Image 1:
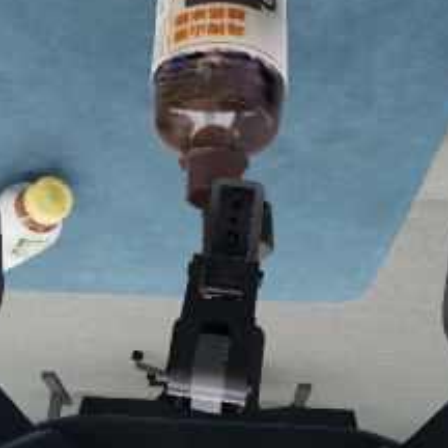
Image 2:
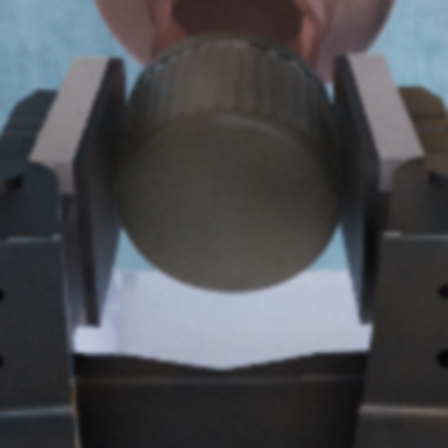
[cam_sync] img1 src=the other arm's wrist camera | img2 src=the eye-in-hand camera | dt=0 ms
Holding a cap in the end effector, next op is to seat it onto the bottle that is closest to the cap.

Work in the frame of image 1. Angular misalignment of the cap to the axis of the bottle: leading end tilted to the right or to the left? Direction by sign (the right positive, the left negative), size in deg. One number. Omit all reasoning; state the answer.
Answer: -4
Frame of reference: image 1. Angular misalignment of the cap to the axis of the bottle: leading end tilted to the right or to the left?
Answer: left
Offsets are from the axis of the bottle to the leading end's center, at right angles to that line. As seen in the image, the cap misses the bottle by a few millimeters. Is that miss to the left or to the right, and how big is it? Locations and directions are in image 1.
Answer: To the right, 11 mm
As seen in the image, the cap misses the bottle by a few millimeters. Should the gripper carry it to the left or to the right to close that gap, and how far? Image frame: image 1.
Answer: To the left, 11 mm
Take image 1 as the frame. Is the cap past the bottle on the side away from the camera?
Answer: Yes
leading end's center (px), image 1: [236, 210]
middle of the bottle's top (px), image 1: [212, 199]
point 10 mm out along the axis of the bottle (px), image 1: [211, 219]
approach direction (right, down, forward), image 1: [0.04, -0.87, 0.49]
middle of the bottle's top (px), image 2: [236, 43]
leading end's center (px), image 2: [230, 126]
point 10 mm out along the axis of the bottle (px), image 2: [235, 74]
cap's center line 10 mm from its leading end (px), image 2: [229, 167]
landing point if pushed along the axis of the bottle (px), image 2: [231, 109]
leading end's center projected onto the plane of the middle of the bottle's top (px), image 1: [236, 201]
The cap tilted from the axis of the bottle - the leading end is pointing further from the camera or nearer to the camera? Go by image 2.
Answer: nearer
